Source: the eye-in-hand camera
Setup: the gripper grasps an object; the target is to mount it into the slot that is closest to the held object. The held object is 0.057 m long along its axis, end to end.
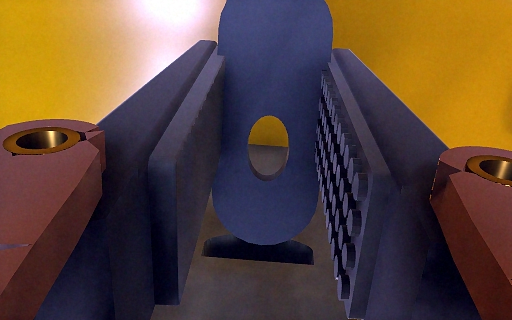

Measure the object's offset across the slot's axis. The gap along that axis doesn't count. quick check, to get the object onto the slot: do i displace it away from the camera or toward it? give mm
away from the camera, 9 mm
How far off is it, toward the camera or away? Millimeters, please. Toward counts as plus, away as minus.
+9 mm
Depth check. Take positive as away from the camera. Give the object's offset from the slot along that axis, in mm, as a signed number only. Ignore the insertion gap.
-9
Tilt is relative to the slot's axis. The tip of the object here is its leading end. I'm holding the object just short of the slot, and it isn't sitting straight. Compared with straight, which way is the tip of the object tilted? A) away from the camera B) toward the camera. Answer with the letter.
B
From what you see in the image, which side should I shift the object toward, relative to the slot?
The left
